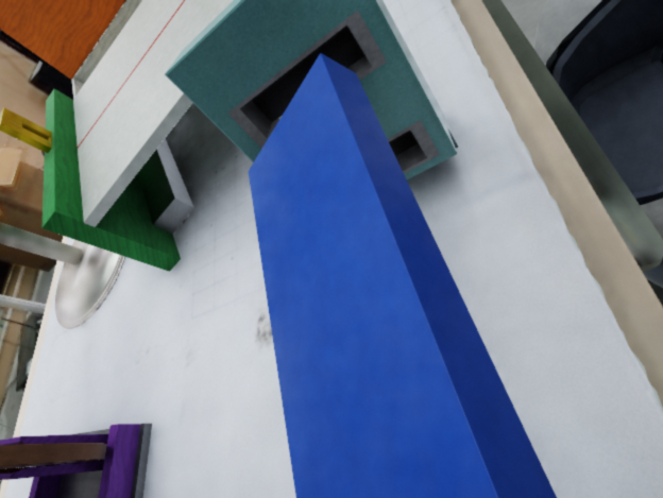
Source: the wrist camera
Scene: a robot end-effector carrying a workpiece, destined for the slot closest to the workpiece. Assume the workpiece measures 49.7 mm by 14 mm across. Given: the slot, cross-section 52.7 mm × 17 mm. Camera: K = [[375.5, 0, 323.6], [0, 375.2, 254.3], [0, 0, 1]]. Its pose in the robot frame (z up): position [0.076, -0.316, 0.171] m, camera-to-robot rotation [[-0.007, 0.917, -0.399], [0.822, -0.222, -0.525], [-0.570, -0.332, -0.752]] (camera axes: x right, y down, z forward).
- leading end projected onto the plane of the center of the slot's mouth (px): (302, 89)
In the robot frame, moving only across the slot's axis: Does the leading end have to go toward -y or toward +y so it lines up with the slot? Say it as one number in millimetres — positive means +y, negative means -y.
0.2
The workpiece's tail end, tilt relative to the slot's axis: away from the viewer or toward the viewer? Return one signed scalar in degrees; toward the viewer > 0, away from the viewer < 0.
-5.6
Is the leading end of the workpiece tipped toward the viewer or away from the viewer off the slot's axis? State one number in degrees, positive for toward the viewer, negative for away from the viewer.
5.6
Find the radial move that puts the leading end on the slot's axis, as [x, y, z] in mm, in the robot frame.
[-0.1, 0.2, 0.1]
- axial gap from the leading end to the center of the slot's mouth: 28.7 mm
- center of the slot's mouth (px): (302, 88)
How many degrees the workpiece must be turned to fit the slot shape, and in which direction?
20.5° clockwise
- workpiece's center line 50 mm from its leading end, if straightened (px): (283, 228)
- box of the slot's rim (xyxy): [239, 25, 372, 139]
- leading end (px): (297, 126)
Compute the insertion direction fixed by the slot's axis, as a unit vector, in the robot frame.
[-0.95, -0.17, -0.27]
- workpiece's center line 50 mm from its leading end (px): (329, 242)
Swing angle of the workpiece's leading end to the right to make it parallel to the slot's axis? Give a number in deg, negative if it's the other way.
14.9
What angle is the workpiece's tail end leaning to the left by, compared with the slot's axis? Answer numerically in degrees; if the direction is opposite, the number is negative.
-14.9
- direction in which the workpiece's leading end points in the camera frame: [-0.21, -0.81, 0.55]
